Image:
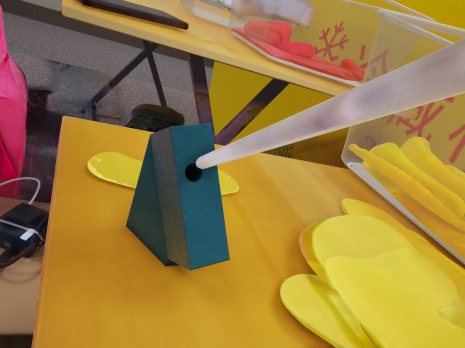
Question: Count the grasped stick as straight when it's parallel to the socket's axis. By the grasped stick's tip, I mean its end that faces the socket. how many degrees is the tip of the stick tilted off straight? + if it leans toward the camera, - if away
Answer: -2°

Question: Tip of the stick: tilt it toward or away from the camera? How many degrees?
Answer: Toward, 2°

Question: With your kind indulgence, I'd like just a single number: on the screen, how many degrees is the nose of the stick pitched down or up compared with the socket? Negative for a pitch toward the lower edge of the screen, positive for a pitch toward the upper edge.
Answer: -5°

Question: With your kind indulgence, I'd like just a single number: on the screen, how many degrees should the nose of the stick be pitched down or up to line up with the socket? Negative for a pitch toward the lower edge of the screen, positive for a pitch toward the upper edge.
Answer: +5°

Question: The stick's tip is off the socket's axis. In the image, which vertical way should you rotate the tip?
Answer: Up

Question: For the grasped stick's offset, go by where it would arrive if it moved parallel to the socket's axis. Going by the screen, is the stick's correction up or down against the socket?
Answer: The correction is down on the screen.

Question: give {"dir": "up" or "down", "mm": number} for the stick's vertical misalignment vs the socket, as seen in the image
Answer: {"dir": "up", "mm": 3}

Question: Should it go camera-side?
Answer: Yes.

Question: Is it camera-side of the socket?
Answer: No.

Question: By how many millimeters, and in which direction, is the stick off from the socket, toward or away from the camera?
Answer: 3 mm away from the camera
